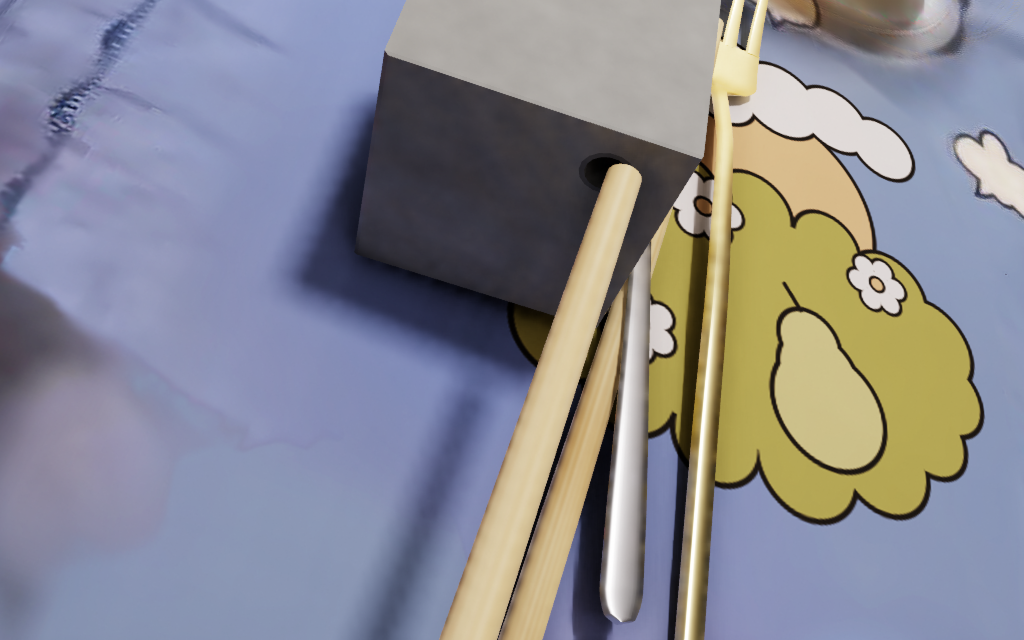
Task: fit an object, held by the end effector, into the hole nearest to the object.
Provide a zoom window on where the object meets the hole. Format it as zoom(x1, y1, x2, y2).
zoom(560, 0, 820, 260)
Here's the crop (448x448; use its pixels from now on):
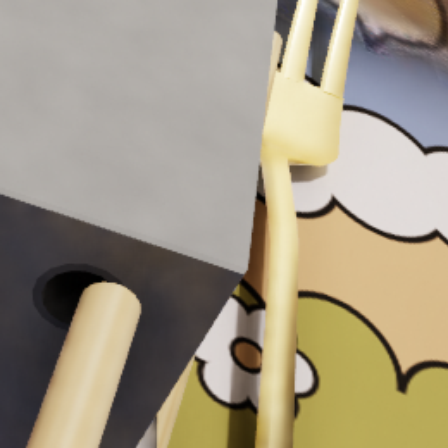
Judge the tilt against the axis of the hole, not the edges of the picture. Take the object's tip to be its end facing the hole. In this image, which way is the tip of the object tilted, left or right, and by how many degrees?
Right, 6 degrees
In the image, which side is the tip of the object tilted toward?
Right
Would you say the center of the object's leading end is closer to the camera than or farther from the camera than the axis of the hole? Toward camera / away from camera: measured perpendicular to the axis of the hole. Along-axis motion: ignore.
closer
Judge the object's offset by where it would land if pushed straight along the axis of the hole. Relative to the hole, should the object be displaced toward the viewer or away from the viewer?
Away from the viewer
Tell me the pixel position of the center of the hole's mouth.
(80, 299)
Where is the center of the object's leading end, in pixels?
(112, 298)
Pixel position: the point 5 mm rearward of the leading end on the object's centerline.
(98, 339)
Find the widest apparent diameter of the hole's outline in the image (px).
78
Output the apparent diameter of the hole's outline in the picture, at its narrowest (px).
55
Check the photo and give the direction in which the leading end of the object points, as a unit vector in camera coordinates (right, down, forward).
[0.31, -0.79, 0.53]
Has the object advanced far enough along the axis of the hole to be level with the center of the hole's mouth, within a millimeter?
no
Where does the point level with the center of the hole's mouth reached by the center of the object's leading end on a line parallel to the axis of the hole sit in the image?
(118, 268)
